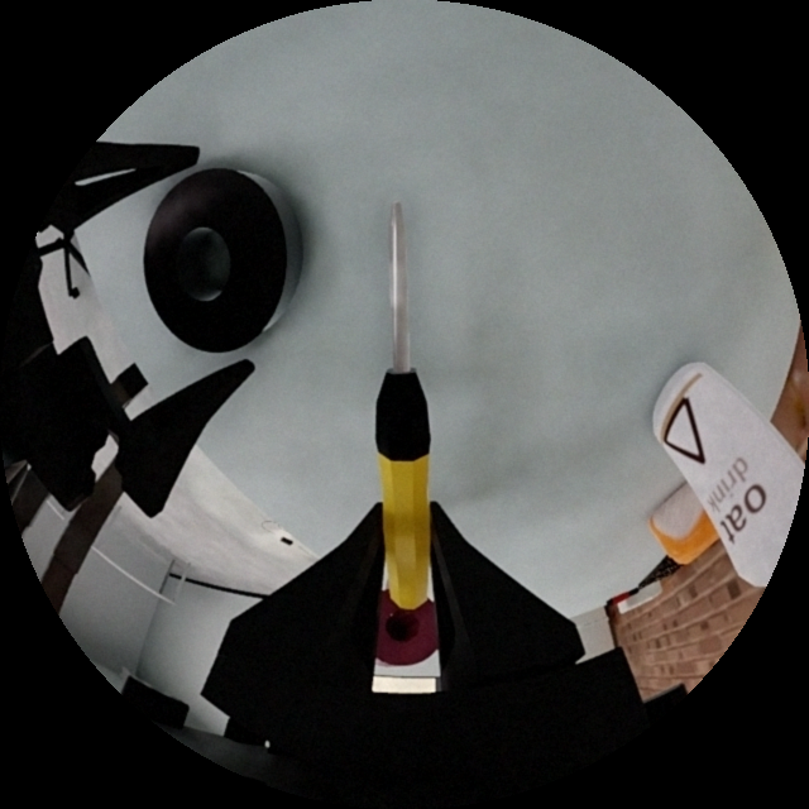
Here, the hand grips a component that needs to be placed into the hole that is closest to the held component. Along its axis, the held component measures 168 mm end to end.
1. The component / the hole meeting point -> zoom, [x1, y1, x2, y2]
[360, 550, 500, 690]
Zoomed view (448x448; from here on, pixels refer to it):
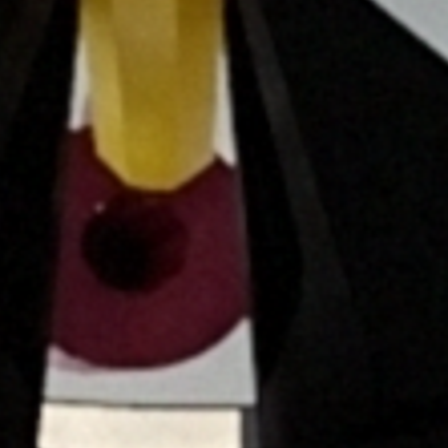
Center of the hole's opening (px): [135, 242]
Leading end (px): [158, 160]
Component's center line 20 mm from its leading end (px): [156, 101]
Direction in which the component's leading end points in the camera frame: [0.03, 0.93, 0.37]
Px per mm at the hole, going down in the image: 5.1
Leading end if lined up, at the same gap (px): [161, 226]
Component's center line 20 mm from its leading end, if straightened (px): [193, 129]
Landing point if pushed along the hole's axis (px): [134, 182]
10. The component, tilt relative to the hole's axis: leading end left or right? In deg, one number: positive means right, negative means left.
15
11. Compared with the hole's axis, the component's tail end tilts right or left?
Left
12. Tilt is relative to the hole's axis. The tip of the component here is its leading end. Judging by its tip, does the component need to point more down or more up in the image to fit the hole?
up
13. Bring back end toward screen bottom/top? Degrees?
Toward screen bottom, 14°
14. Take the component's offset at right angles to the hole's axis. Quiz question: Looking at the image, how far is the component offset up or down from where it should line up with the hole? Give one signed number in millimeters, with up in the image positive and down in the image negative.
+12.0 mm
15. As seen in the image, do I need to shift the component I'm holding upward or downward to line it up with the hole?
downward
